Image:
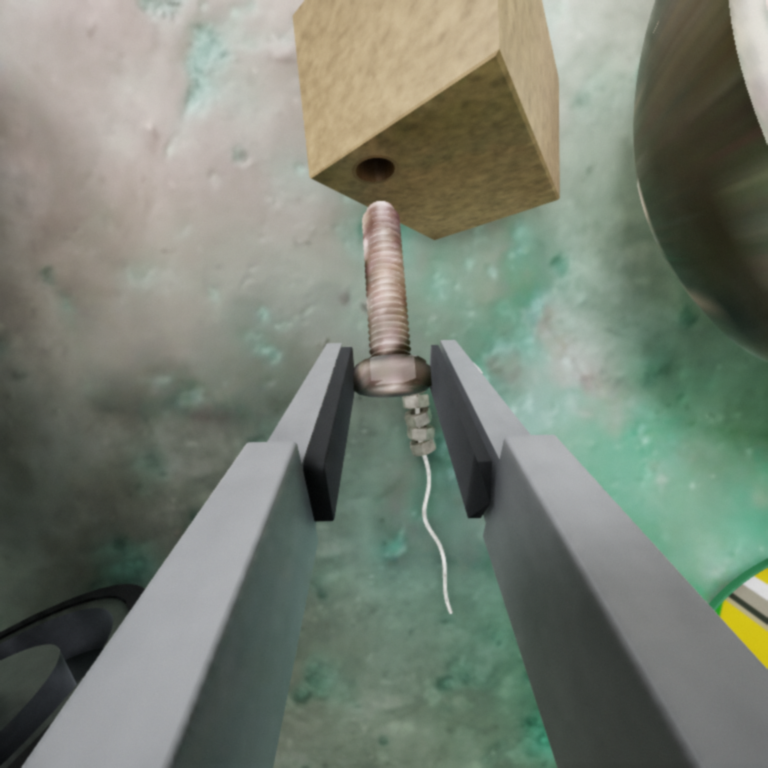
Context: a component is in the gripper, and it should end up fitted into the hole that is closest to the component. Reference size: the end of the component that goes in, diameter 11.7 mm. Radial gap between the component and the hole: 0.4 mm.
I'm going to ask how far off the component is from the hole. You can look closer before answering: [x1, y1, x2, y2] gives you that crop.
[140, 80, 450, 390]
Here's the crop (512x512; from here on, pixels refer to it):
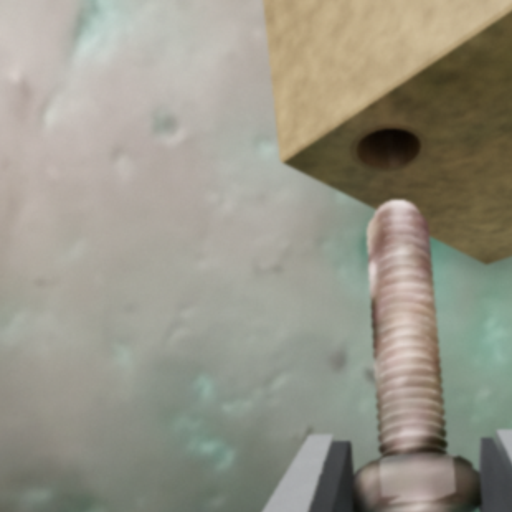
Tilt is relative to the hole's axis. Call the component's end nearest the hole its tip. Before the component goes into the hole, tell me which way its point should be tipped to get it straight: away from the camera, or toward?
Toward
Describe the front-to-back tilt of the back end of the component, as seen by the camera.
Leaning toward the camera
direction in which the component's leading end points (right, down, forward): [-0.06, -0.97, 0.22]
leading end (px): [397, 219]
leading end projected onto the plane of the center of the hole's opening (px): [390, 138]
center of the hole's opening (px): [388, 149]
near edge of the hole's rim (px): [386, 128]
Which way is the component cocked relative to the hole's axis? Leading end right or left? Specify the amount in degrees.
0 deg
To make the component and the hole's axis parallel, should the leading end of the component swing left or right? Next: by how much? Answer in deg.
0 deg
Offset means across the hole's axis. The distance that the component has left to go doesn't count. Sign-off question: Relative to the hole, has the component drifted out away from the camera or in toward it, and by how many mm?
In toward the camera, 3.5 mm
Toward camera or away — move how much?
3.5 mm away from the camera.
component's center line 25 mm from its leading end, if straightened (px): [407, 354]
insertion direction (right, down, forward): [-0.08, -0.99, -0.12]
